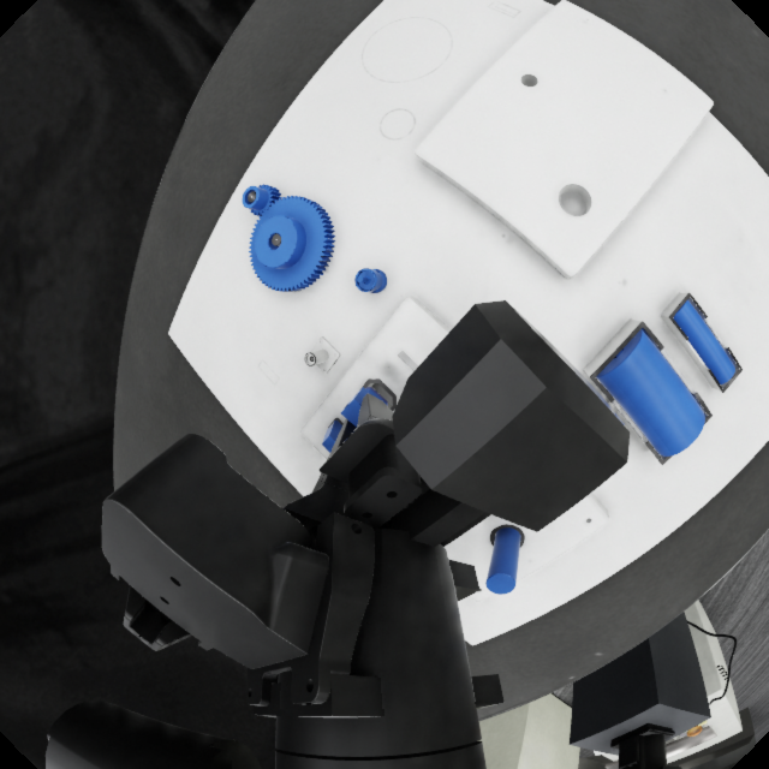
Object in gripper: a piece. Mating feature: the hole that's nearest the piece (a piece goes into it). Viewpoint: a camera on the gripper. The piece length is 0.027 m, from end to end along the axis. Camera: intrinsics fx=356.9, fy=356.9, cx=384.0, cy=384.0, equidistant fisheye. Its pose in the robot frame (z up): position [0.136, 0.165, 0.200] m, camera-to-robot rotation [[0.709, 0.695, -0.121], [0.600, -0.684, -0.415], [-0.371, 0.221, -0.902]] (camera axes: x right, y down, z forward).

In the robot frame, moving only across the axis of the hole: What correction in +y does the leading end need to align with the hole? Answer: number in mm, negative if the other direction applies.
2

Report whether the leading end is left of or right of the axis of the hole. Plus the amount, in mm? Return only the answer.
1 mm left

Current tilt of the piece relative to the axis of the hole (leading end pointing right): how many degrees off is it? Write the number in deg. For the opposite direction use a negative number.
-8.7

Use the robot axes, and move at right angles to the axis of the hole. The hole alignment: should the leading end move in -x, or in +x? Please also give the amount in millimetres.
1 mm +x

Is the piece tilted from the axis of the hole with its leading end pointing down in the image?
No

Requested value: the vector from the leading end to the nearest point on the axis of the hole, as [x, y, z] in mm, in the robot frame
[0.5, 1.7, 0.0]

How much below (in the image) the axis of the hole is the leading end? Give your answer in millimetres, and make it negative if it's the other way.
1

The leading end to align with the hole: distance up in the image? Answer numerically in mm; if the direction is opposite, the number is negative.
1

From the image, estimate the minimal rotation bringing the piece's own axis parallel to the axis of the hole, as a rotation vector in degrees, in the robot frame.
[0, -12, 0]

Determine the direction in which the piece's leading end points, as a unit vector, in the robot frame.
[-0.20, 0.01, -0.98]

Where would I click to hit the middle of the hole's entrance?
(380, 395)

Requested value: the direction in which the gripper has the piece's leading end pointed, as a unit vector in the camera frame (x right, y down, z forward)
[0.22, -0.36, 0.90]

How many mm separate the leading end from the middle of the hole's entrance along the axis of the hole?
3 mm
